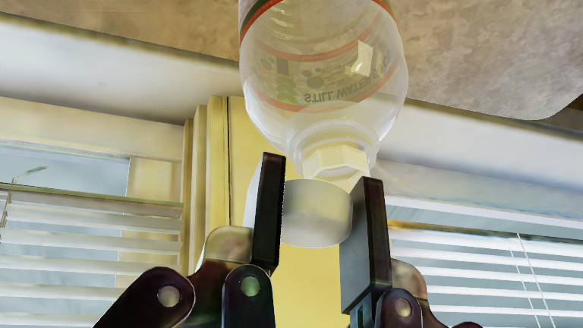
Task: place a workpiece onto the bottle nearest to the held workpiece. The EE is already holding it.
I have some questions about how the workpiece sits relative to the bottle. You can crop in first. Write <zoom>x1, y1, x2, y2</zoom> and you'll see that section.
<zoom>210, 80, 410, 280</zoom>
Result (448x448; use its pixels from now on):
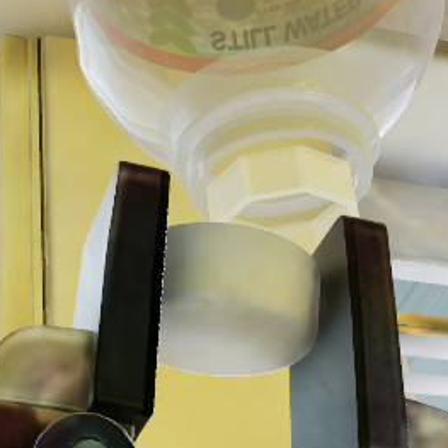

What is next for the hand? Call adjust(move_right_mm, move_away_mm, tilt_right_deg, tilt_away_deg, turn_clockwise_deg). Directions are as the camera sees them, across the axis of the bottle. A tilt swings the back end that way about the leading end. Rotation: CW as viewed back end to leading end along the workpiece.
adjust(10.2, 1.9, 9, -2, 0)

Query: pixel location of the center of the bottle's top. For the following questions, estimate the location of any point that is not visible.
x=287, y=231

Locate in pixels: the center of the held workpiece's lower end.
x=221, y=271

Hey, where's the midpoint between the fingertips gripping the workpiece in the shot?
x=231, y=231

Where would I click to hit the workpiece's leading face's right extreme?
x=320, y=273

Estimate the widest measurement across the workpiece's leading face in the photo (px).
197

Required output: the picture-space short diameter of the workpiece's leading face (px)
94

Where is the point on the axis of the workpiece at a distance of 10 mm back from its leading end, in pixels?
x=216, y=334

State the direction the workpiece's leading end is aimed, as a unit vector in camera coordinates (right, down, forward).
[0.09, -0.84, 0.54]

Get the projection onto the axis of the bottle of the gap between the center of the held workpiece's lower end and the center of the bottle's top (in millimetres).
7

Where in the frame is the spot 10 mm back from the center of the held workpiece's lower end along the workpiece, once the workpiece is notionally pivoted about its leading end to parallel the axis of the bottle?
x=227, y=333

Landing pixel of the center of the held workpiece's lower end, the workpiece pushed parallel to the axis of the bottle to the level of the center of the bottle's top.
x=217, y=232
